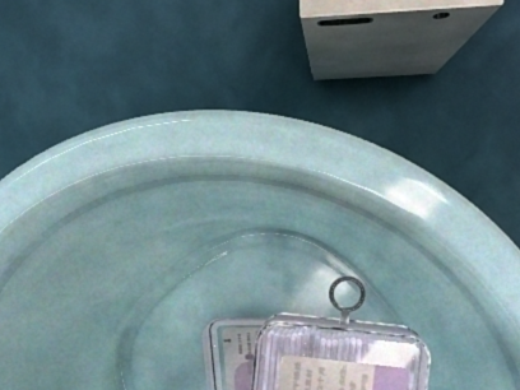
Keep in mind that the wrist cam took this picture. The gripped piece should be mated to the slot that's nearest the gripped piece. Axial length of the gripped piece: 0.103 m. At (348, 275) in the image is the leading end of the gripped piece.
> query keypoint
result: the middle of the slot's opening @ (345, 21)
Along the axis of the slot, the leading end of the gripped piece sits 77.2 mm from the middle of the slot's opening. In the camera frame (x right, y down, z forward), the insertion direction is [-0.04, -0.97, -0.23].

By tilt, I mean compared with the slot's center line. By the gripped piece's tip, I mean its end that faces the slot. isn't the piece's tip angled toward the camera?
no
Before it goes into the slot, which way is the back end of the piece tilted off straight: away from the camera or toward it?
The back end is tilted 13.0° toward the camera.
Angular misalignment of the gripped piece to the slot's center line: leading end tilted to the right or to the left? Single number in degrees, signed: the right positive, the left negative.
6.6
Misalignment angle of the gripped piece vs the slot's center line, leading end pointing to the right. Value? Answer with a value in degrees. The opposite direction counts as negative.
6.6
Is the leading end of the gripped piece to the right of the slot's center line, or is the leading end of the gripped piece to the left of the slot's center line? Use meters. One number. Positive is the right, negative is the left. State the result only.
0.0001
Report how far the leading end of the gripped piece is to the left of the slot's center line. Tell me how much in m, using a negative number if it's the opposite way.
-0.0001
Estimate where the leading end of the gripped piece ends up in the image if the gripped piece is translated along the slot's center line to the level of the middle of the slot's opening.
(345, 22)
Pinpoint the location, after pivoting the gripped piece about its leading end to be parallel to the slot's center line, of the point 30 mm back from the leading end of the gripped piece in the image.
(350, 356)
